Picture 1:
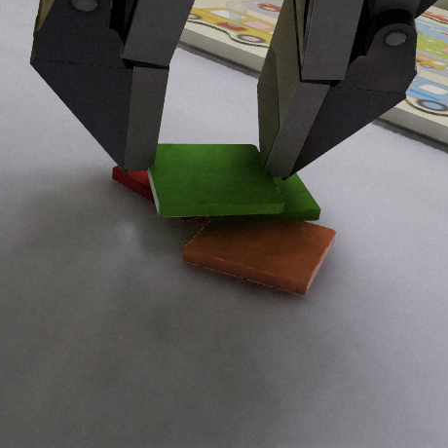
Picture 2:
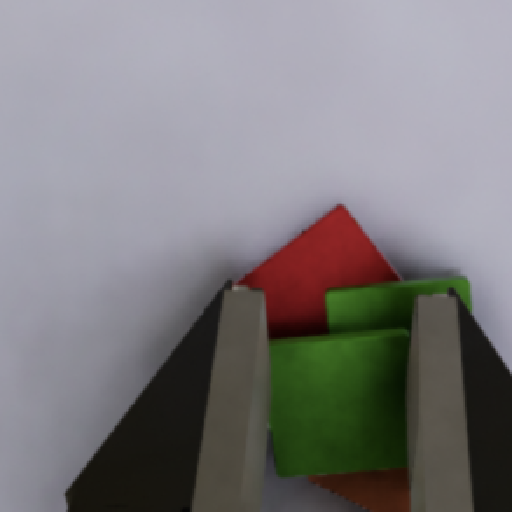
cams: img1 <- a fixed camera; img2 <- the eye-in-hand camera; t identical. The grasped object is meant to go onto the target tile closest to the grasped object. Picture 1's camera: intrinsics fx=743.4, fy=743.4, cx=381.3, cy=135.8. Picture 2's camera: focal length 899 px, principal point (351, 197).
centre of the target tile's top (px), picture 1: (253, 183)
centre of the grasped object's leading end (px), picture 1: (211, 183)
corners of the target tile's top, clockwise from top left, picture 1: (188, 158), (291, 162), (323, 209), (208, 208)
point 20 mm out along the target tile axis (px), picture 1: (267, 102)
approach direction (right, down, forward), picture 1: [-0.21, 0.92, 0.32]
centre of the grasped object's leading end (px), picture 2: (341, 400)
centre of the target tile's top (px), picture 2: (402, 355)
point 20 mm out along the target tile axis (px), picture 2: (412, 399)
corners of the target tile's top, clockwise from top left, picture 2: (323, 291), (470, 278), (479, 417), (336, 429)
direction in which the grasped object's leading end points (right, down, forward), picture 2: [0.01, -0.27, 0.96]
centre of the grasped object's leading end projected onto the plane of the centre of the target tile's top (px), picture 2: (341, 394)
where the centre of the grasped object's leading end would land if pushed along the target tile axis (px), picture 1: (209, 194)
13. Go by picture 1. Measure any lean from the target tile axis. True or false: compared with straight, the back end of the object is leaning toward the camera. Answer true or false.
true
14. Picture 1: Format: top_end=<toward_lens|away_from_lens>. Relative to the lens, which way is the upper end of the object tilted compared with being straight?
top_end=toward_lens
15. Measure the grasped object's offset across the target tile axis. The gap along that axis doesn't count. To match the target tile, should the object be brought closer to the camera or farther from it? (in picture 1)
Farther
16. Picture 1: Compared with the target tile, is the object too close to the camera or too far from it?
Too close
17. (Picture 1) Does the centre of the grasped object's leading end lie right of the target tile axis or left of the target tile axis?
left
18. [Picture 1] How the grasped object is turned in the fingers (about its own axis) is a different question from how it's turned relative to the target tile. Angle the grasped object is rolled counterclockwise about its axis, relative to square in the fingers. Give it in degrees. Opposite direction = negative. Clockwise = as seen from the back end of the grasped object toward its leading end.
7
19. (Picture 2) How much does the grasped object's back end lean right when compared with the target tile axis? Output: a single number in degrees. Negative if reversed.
-2
